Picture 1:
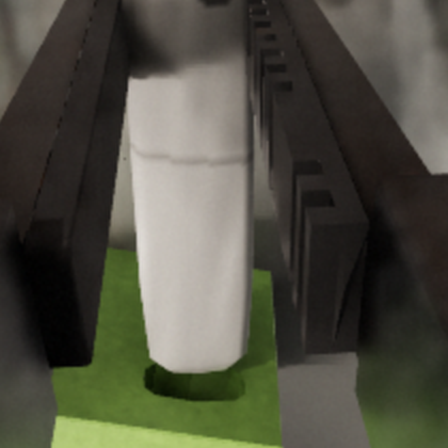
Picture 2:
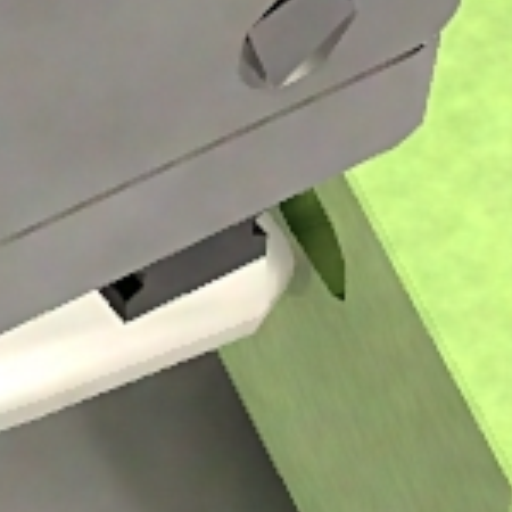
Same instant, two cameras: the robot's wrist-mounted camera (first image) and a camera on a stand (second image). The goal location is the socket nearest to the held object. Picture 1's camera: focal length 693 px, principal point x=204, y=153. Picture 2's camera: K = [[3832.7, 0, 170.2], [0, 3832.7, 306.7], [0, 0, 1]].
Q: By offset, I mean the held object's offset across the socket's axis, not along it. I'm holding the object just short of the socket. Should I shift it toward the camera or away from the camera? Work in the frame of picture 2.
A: I should shift it toward the camera.
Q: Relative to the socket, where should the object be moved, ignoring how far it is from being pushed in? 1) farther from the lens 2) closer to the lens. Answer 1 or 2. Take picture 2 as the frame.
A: 2
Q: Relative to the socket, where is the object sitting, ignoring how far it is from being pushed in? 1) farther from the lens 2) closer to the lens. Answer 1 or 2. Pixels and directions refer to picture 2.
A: 1
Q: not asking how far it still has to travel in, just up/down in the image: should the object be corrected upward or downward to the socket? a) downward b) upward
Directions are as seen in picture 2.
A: b
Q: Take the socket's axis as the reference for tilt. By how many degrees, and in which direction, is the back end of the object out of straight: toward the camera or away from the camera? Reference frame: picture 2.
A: 15°, toward the camera
